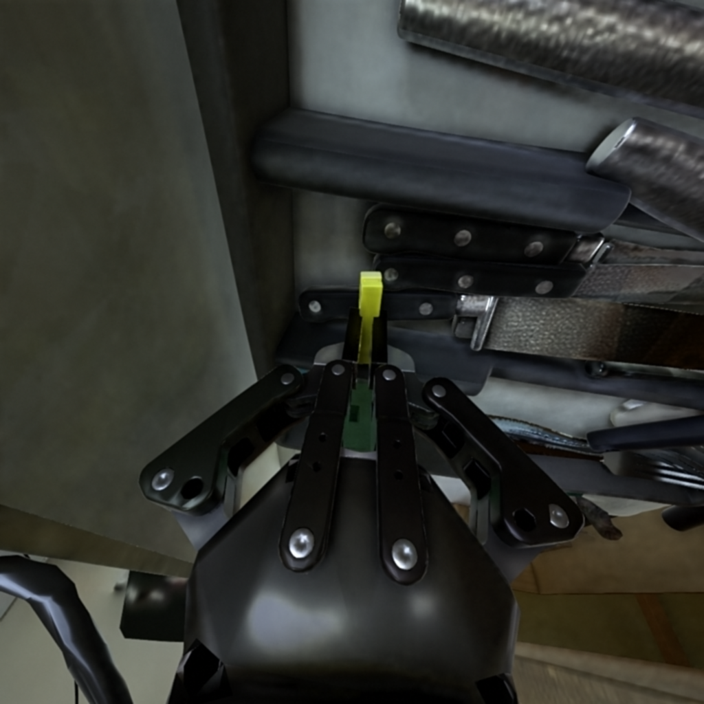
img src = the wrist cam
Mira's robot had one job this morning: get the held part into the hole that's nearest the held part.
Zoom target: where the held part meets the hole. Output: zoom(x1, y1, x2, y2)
zoom(260, 290, 440, 470)
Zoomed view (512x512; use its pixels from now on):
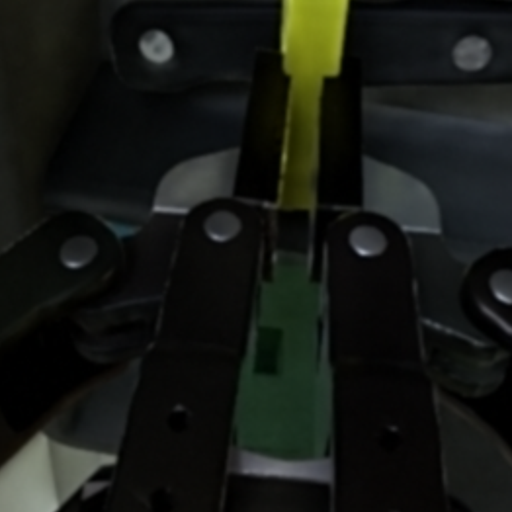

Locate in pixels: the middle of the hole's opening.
(258, 349)

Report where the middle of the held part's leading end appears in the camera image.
(298, 192)

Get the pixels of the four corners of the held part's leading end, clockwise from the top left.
(275, 175), (318, 174), (322, 210), (278, 211)

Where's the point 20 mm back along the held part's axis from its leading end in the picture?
(304, 128)

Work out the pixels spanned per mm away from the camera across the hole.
3.1

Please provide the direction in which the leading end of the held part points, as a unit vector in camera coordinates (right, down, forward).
[-0.02, 0.65, 0.76]

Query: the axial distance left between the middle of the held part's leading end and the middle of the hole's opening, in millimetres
67.4

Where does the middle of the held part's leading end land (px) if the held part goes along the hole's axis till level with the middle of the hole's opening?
(258, 350)

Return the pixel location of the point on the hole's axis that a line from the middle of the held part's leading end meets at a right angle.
(298, 191)

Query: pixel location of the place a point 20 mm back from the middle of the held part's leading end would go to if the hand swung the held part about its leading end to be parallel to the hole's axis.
(315, 125)

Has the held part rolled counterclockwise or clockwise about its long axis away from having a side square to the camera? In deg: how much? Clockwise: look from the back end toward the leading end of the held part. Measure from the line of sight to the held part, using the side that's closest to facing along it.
8° counterclockwise

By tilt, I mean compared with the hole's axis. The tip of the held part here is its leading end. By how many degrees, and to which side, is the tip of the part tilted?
6° to the right

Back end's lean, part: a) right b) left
b

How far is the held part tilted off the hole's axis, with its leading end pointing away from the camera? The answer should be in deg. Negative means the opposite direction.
4

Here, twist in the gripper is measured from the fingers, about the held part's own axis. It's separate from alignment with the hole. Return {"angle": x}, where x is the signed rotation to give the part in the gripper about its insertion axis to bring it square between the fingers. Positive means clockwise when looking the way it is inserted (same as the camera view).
{"angle": 8}

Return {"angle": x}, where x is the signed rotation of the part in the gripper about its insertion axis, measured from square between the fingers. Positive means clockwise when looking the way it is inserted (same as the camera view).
{"angle": -8}

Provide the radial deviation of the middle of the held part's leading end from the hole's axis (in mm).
0.3
